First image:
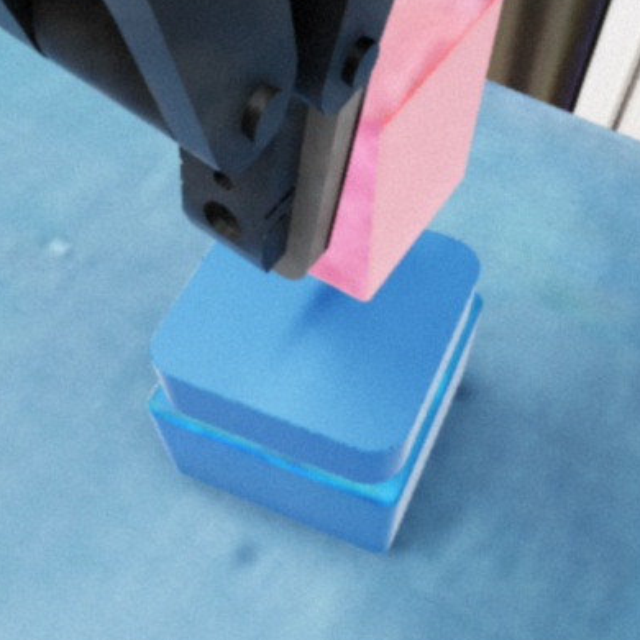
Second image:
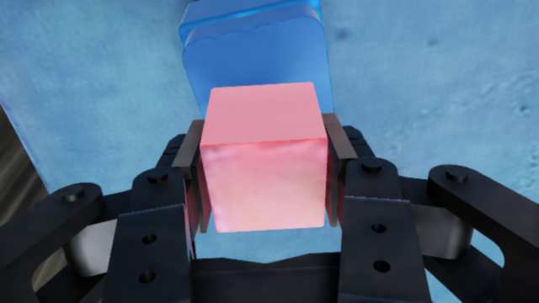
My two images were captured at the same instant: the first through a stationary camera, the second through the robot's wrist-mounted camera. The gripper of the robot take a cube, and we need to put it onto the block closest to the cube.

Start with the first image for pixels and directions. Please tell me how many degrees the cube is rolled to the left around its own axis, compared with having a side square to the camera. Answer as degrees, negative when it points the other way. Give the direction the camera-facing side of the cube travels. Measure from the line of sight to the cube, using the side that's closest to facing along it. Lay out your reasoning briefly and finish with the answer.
Across its leading end, its midline runs from (254, 160) to (418, 238)
Square to the camera, that would run from (237, 196) to (430, 201)
So it's rolled about 31° to the left
Answer: +31
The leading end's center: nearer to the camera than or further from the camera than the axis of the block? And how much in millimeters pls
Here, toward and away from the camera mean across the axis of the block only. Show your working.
The first image: leading end at (333, 198), block at (319, 302)
The second image: leading end at (265, 126), block at (263, 94)
Let g be the gap along the axis, d the offset away from the first image's camera, and s the offset to the right in the first image
s ≈ 3.2 mm
In the first image it looks 18.6 mm out along the axis: 0.61 g + 0.79 d - 0.01 s = 18.6
In the second image it looks -0.7 mm across the axis (right is positive): -0.85 d - 0.53 s = -0.7
Solving: g = 32.1 mm, d = -1.2 mm
Answer: nearer, 1.2 mm
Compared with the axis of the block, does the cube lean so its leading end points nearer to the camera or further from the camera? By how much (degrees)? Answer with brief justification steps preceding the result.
If it were straight, the cube would be seen about 45° from end-on
It's seen about 46° from end-on
Its rear end leans 46 - 45 = 1° further from the camera, so its leading end points nearer to the camera
Answer: nearer, 1°
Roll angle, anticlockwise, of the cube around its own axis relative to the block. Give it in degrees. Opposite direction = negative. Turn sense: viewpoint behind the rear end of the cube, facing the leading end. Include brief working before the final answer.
Across its leading end, its midline runs from (254, 160) to (418, 238)
Matched to the block, that would run from (247, 169) to (424, 228)
So it's rolled about 9° clockwise
Answer: -9
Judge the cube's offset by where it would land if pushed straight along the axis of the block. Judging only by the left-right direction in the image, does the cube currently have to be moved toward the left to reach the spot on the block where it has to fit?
Yes
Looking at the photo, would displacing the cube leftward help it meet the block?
Yes
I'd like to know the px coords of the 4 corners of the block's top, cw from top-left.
(257, 171), (492, 247), (396, 465), (132, 362)
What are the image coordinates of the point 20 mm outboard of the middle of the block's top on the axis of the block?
(317, 240)
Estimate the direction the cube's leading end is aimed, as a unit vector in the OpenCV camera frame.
[-0.02, 0.45, 0.89]
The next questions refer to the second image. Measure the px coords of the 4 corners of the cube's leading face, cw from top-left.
(211, 87), (313, 80), (311, 161), (223, 166)
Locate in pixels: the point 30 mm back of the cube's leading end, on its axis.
(266, 179)
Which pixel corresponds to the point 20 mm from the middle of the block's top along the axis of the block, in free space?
(266, 117)
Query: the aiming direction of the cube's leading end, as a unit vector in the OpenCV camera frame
[-0.03, -0.59, 0.81]
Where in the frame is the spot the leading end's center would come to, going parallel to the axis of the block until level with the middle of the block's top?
(261, 87)
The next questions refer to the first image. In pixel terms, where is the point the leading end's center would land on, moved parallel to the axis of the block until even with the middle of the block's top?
(334, 307)
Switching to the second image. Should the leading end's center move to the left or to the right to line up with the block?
right
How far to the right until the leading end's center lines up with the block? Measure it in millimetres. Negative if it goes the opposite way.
+0.7
